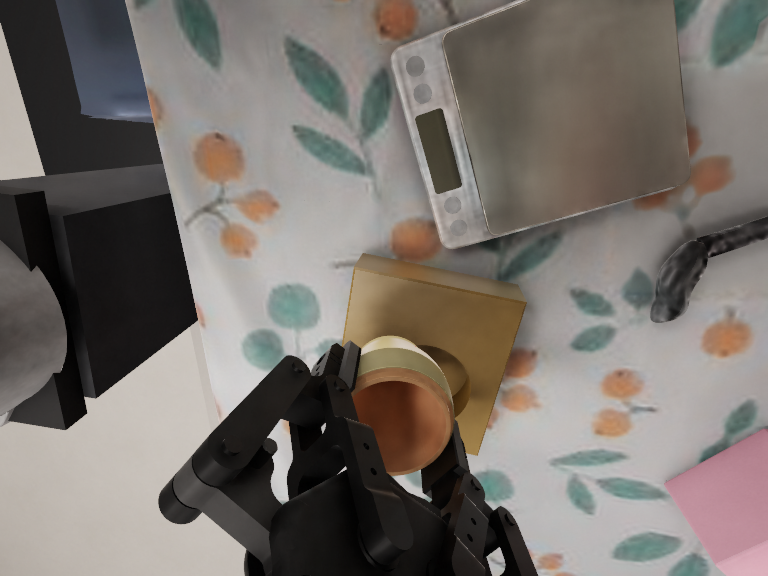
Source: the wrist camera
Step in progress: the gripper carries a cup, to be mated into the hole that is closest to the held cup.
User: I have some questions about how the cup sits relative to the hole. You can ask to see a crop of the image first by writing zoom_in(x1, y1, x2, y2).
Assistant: zoom_in(270, 240, 530, 500)
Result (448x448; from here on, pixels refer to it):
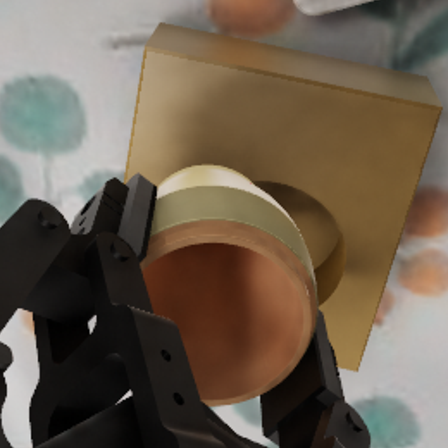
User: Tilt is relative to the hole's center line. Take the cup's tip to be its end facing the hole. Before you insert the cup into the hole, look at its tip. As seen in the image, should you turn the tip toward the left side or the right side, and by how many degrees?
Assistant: The right side, 7.4 degrees
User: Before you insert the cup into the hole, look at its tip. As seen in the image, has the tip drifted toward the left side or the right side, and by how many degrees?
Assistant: The left side, 7.4 degrees
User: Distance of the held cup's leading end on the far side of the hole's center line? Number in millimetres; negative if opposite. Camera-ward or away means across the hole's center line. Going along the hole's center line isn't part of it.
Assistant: -13.1
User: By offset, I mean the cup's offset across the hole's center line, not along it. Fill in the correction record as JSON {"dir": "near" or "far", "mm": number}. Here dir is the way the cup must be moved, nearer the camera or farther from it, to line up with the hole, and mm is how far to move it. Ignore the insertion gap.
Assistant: {"dir": "far", "mm": 13.1}
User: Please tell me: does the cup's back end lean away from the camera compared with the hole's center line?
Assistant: No
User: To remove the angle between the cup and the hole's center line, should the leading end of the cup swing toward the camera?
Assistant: Yes
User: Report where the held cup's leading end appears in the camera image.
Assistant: (206, 220)
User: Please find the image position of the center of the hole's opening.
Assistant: (262, 254)
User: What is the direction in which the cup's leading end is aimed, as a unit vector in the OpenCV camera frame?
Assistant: [-0.01, -0.30, 0.95]
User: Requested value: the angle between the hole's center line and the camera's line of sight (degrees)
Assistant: 33.1°
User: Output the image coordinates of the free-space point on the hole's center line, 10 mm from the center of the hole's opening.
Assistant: (261, 271)
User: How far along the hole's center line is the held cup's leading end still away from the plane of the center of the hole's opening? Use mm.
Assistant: 5.2 mm
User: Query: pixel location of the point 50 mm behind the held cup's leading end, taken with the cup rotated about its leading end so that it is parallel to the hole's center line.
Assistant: (186, 317)
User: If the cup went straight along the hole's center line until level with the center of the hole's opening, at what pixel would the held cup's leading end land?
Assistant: (208, 212)
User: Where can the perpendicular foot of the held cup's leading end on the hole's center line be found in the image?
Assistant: (261, 263)
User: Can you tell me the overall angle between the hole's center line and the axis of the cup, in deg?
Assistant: 8.1°
